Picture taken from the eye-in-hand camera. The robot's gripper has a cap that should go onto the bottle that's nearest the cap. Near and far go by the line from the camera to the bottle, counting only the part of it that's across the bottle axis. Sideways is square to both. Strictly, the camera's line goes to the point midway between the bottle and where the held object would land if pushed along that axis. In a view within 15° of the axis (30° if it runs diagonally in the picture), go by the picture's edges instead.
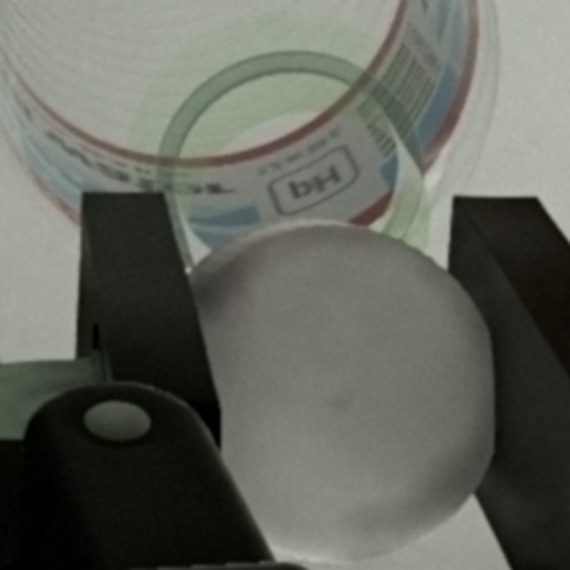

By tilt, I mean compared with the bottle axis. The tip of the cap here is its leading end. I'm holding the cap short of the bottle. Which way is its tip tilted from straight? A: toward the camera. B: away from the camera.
B
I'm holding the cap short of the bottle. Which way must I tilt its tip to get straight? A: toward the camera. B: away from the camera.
A
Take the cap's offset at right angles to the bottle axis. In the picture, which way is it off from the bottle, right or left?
left
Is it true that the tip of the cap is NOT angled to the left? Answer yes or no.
no
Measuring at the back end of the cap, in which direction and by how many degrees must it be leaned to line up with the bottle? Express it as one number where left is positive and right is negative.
+9°
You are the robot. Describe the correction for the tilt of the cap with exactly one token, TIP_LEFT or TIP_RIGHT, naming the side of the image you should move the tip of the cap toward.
TIP_RIGHT
